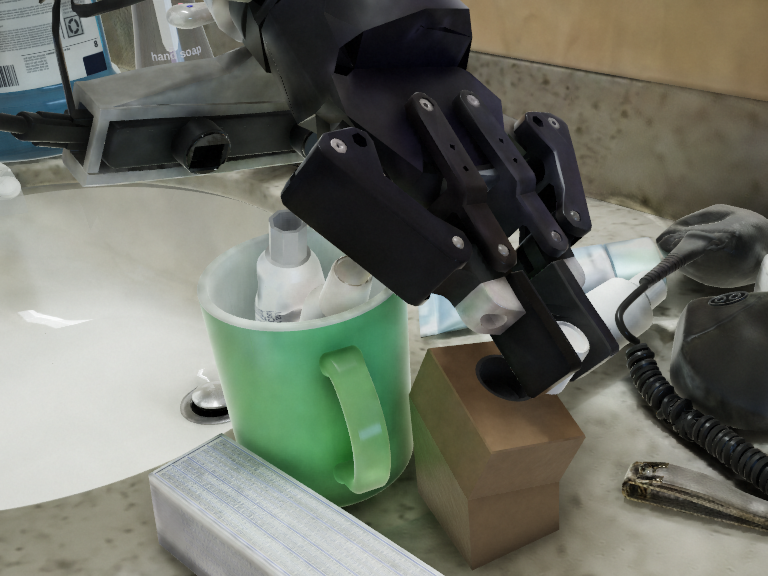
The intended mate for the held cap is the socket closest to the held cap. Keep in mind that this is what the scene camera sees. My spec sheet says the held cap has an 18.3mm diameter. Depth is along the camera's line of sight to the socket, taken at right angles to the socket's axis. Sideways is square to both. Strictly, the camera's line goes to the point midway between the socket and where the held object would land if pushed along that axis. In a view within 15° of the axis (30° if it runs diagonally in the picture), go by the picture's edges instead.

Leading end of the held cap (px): (540, 375)
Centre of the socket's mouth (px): (506, 377)
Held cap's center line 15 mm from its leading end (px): (563, 345)
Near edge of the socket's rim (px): (497, 394)
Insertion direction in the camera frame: [-0.27, 0.75, 0.61]
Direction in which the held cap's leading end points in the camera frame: [-0.41, 0.70, 0.58]
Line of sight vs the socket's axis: 51°
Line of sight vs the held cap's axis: 56°
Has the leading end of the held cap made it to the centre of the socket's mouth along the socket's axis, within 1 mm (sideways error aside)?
No
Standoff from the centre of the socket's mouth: 5.9 mm
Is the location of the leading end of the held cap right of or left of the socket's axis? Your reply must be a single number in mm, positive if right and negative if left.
9.7
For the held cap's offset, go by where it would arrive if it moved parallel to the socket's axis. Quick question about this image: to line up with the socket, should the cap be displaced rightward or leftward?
It should be displaced leftward.
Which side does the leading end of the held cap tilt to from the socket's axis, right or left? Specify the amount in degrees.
Left, 8°
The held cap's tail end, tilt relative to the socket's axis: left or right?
Right
